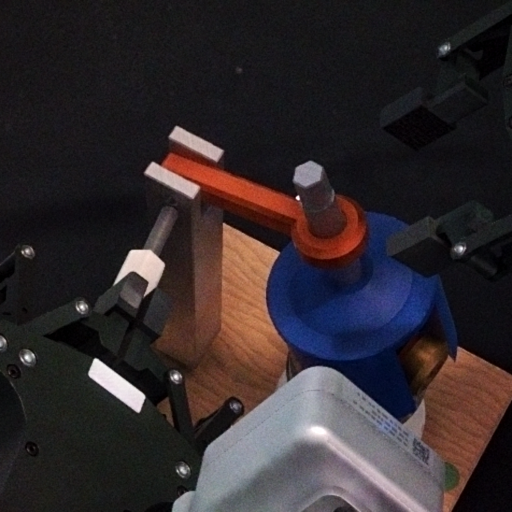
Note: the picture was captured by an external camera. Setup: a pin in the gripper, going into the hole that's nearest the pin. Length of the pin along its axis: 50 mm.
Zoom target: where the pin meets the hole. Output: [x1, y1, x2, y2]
[100, 160, 200, 260]
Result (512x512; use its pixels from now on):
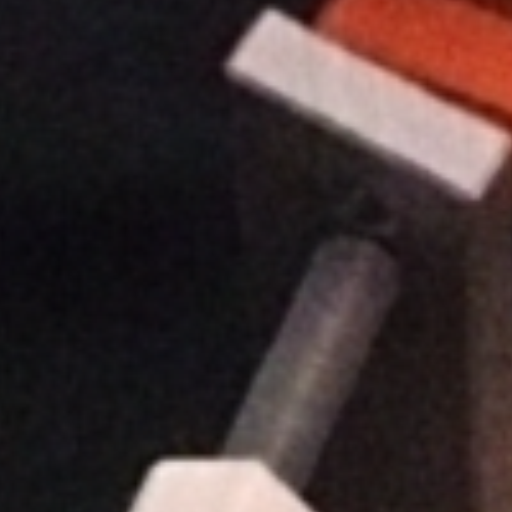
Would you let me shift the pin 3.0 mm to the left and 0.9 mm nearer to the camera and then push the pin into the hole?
No. Tilt the pin's rear end 6° to the left and 25° further from the camera, pivoting on its leading end. Then make that move, and slide it straight in.
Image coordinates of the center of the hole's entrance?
(350, 199)
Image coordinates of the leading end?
(361, 262)
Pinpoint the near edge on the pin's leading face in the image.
(377, 234)
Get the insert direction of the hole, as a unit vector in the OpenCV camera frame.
[0.50, -0.78, 0.37]
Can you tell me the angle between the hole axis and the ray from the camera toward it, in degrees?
68°
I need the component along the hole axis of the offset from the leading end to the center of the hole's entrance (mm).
3.0 mm
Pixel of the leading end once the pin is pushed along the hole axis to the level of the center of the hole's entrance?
(384, 227)
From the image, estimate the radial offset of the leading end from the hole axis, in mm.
3.2 mm
